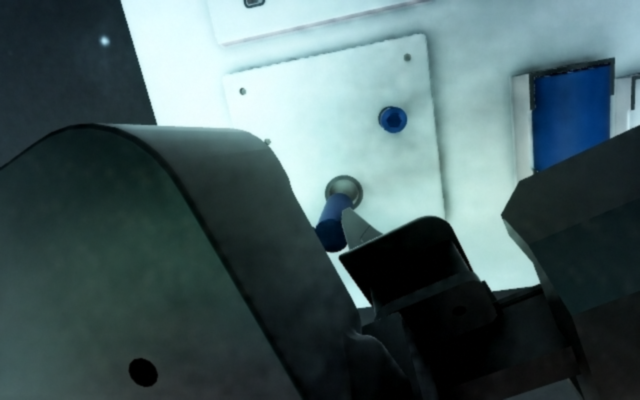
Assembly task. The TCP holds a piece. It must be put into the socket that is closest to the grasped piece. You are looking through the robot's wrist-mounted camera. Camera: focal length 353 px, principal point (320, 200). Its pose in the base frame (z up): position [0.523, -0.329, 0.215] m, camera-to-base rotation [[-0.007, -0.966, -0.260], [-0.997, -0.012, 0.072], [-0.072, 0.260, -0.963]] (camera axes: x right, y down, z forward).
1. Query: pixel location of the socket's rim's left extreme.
(329, 193)
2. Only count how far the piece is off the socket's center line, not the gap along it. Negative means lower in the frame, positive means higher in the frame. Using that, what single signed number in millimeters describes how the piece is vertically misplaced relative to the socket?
-6.6 mm
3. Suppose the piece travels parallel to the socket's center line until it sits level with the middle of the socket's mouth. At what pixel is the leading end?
(339, 204)
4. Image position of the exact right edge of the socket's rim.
(358, 194)
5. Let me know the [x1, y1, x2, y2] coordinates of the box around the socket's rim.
[329, 179, 358, 208]
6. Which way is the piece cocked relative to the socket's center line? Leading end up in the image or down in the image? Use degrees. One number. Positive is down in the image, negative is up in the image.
0.2
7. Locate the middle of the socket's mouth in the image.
(343, 193)
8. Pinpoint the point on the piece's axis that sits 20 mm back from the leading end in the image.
(336, 216)
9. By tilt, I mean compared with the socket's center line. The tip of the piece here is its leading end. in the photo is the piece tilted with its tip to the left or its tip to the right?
right
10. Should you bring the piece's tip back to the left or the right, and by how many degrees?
The left, 3.0°
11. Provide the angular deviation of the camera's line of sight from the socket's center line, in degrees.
14.1 deg
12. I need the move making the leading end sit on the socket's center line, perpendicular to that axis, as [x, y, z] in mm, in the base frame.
[6.6, -2.4, 0.0]
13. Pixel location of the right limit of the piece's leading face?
(353, 206)
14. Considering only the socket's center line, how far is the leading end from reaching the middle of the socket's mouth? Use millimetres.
Hard to tell when looking along the axis: about 0 to 17 mm. A look from the side would help.
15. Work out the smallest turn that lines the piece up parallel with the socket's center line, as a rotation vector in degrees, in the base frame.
[3, 0, 0]
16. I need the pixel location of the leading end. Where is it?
(339, 206)
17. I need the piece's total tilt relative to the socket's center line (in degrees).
3.0 deg
